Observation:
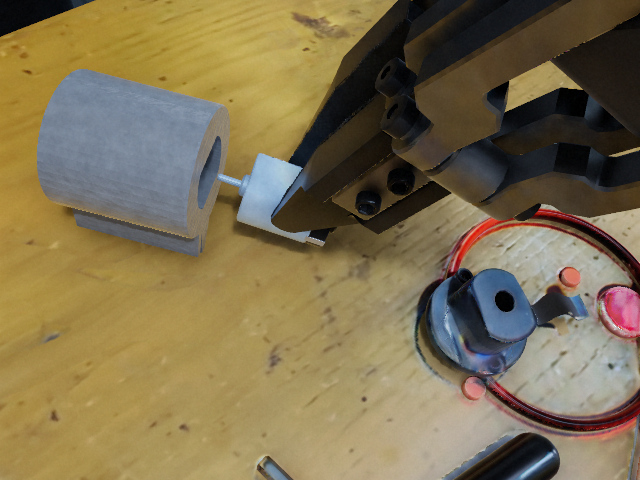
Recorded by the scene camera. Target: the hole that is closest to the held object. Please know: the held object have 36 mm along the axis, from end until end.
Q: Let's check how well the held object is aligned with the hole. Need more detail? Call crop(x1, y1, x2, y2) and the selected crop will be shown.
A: crop(160, 90, 320, 250)
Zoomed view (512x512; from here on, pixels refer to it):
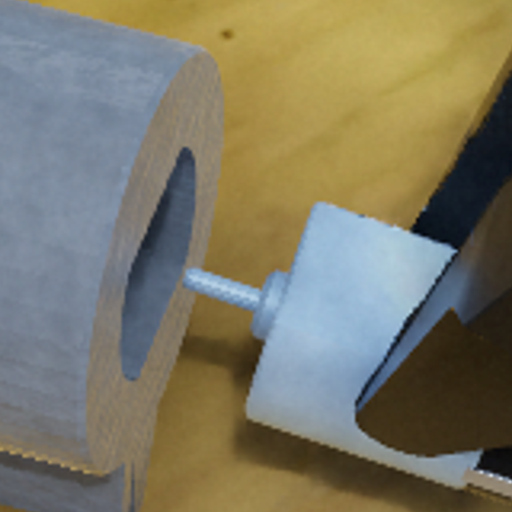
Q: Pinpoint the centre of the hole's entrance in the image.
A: (159, 265)
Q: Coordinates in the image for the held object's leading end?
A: (185, 276)
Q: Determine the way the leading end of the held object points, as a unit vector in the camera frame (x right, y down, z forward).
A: [-0.94, -0.31, -0.12]
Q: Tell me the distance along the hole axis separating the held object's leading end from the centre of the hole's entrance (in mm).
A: 2.4
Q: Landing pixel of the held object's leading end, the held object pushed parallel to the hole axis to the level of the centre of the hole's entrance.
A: (158, 269)
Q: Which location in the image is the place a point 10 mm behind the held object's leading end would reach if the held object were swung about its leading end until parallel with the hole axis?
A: (296, 305)
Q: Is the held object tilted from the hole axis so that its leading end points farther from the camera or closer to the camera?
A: Closer
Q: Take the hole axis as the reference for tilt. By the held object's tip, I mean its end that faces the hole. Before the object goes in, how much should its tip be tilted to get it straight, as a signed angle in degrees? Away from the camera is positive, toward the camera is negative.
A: +7°
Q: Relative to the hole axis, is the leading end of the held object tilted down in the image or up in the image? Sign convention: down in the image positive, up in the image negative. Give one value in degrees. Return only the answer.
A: -4
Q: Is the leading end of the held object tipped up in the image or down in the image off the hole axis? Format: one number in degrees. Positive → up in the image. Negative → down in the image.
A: 4
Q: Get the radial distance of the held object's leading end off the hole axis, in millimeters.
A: 0.4
